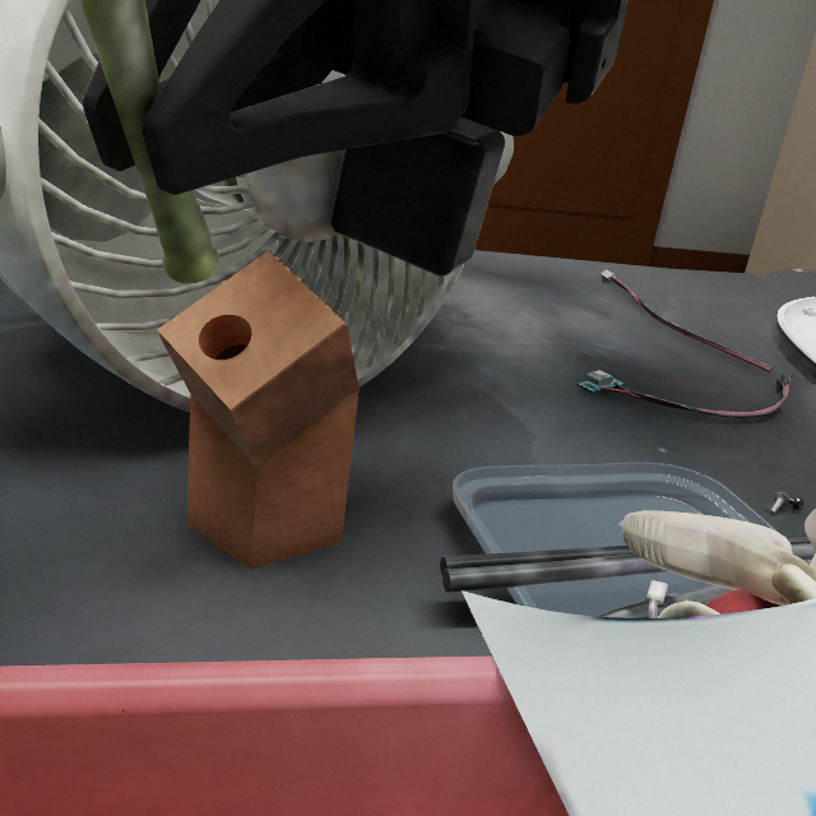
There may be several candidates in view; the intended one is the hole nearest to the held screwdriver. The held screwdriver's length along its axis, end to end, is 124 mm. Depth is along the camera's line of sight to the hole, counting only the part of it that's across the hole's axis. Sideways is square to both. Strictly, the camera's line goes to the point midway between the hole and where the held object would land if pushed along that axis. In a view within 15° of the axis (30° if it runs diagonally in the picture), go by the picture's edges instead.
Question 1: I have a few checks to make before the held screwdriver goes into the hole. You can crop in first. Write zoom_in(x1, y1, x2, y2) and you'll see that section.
zoom_in(70, 150, 320, 400)
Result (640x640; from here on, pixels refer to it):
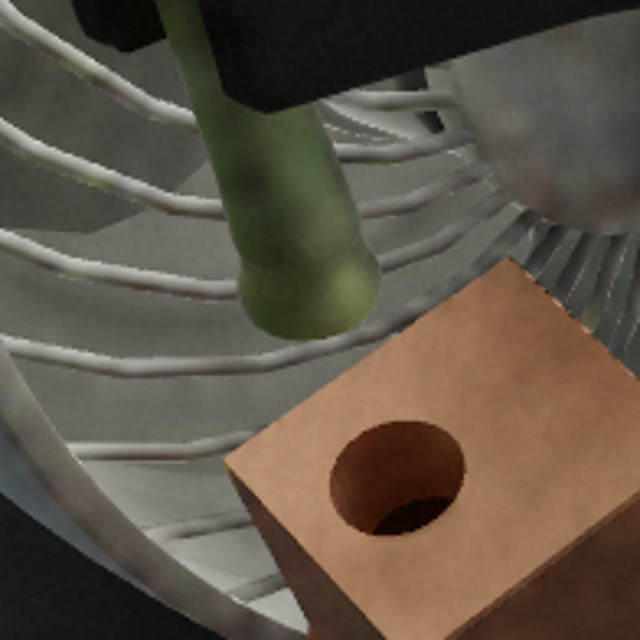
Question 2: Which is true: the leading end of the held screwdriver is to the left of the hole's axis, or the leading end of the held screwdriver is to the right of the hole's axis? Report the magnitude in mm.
0.4 mm left
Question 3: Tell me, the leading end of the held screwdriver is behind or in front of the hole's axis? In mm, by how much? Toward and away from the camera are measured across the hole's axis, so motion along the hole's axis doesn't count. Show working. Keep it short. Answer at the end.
Leading end at [317, 301], hole at [397, 477]
Gap along the axis ≈ 21.7 mm
Pushed straight in, it lands at [381, 450]
Its miss has a component of 31.1 px away from the viewer
Scale that way ≈ 9.61 px/mm
Offset = 31.1 / 9.61 = 3.2 mm
So: 3.2 mm behind
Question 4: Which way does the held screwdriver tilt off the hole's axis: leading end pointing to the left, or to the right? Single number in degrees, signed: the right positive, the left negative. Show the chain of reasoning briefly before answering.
Leading end at [317, 301]
10 mm back along its center line: [292, 212]
If it were straight, that would be at [283, 221]
The difference has a component of 11.2 px to the right
At about 13.56 px/mm, that's 11.2 / 13.56 = 0.8 mm
Its back end leans asin(0.8 / 10) = 5° that way, so its leading end points to the left
So: -5
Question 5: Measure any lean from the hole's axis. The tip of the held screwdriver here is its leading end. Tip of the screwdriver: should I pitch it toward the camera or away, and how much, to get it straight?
Away, 3°
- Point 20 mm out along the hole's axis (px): [341, 342]
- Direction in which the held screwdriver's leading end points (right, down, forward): [0.00, 0.54, 0.84]
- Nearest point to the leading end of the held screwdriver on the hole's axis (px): [335, 330]
